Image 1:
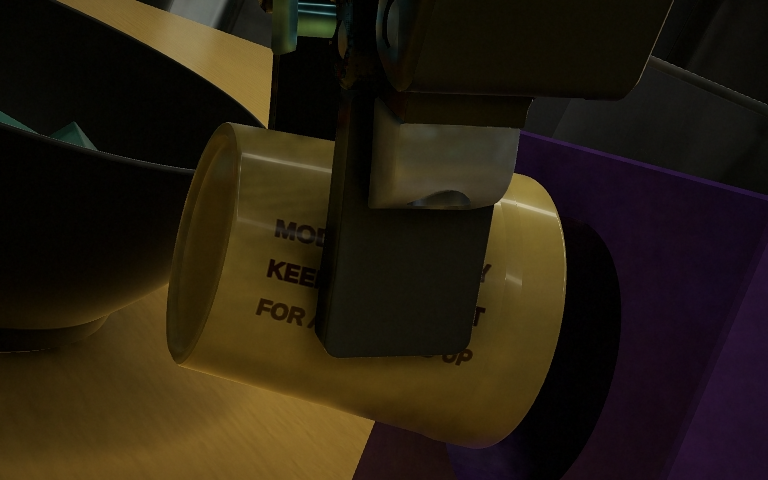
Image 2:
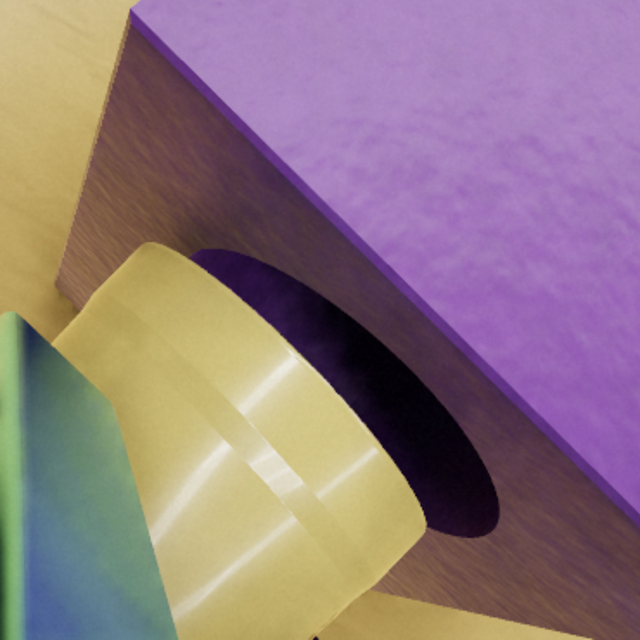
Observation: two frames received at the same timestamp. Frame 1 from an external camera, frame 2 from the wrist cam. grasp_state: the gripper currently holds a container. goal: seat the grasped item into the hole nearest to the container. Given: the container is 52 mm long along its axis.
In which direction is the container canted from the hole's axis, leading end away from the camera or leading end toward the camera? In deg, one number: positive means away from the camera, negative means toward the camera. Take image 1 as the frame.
-3
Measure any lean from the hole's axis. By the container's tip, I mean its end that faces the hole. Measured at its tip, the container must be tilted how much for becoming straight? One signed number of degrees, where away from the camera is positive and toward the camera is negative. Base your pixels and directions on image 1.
+3°
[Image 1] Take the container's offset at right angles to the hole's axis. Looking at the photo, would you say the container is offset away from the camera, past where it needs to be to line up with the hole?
Yes
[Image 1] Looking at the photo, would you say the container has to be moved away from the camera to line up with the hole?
No
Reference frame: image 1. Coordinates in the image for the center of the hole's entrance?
(523, 358)
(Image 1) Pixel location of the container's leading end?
(492, 309)
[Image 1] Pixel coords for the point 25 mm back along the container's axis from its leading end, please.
(358, 283)
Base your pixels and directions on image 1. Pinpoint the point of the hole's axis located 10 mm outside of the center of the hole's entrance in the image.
(474, 343)
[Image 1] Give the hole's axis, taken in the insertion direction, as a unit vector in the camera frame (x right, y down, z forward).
[0.86, 0.30, 0.42]
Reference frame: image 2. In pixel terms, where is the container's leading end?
(276, 387)
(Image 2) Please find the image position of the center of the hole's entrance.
(328, 397)
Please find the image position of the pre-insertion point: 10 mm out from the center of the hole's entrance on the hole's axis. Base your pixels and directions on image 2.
(275, 458)
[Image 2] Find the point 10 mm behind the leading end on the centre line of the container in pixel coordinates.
(214, 450)
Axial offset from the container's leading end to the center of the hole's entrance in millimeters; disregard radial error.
5.3 mm
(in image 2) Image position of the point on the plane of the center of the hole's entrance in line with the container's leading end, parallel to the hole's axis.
(305, 355)
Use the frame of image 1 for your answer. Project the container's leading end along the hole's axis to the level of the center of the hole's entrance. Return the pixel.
(517, 318)
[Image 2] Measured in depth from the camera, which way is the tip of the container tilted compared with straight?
Toward the camera
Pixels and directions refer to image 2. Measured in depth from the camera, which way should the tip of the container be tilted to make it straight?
Away from the camera
